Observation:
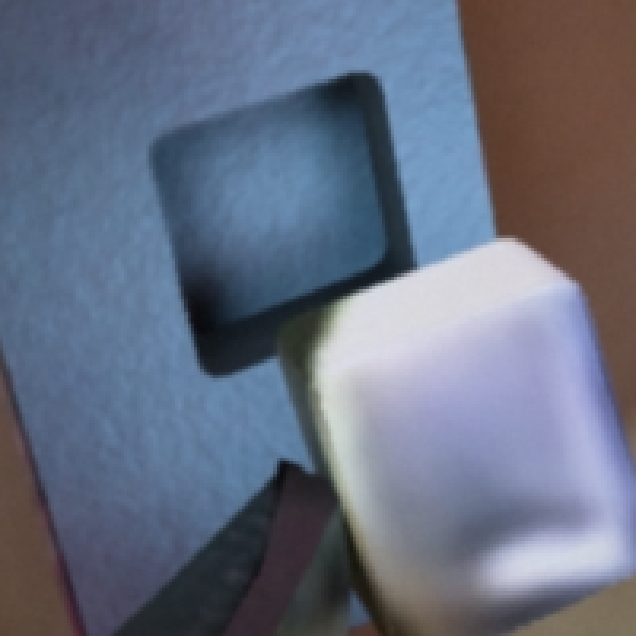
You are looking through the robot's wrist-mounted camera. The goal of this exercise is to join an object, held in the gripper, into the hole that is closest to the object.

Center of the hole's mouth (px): [289, 227]
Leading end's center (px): [441, 422]
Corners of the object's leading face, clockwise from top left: [263, 321], [523, 230], [607, 515], [359, 610]
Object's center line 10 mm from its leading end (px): [474, 458]
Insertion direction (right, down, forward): [-0.37, -0.39, 0.84]
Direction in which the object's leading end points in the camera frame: [-0.26, -0.20, 0.94]
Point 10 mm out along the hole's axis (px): [324, 271]
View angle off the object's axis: 19 degrees
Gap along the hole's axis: 33.4 mm
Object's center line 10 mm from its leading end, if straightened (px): [490, 485]
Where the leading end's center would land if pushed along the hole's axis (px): [309, 252]
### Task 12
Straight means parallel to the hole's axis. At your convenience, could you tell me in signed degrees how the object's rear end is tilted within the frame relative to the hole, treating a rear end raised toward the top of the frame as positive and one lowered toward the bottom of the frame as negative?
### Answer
+12°
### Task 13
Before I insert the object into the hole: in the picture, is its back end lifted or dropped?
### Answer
Lifted
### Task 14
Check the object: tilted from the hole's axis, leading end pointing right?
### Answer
Yes
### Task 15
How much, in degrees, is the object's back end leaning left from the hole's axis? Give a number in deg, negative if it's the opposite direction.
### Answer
6
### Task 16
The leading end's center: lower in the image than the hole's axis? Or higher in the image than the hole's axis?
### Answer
Lower
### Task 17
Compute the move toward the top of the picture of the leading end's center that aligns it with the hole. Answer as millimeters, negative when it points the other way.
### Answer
2.5
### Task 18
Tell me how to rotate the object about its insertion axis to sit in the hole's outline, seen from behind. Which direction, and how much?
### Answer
Clockwise, 3 degrees
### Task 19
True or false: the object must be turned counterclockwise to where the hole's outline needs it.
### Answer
False
